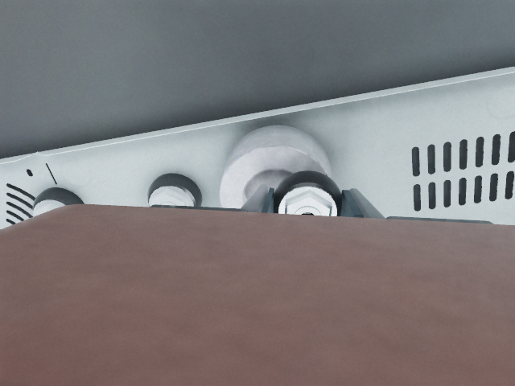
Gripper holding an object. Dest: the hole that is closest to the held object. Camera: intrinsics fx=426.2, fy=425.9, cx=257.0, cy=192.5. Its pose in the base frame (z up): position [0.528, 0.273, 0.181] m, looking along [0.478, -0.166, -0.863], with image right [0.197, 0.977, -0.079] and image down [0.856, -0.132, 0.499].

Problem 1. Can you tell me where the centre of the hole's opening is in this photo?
(276, 198)
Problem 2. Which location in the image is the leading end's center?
(307, 202)
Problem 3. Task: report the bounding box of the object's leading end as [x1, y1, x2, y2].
[273, 170, 342, 231]
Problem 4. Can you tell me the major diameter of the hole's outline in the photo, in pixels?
68 px
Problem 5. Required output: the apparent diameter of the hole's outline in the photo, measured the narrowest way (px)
58 px
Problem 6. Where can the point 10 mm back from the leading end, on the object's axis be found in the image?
(307, 213)
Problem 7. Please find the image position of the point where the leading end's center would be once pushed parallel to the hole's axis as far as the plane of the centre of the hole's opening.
(306, 186)
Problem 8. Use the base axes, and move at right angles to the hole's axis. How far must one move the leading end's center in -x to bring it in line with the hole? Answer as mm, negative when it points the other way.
-4.7
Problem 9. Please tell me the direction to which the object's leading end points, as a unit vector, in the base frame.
[0.06, 0.01, -1.00]
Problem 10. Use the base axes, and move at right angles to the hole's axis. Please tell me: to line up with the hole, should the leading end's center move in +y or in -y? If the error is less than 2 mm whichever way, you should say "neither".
-y
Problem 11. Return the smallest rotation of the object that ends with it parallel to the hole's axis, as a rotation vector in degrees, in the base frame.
[0, 3, 0]
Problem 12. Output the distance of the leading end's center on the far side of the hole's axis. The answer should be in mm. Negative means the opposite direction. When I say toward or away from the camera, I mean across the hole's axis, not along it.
-7.3
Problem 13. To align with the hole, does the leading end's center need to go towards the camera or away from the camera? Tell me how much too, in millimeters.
away, 7.3 mm
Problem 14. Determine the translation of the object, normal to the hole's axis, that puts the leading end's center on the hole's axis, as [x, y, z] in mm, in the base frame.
[4.7, -15.2, 0.0]
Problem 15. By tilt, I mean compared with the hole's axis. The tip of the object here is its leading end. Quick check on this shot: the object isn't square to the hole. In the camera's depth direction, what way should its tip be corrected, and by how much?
Toward the camera, 3°
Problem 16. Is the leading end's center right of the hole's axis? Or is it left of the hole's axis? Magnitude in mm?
right, 14.1 mm
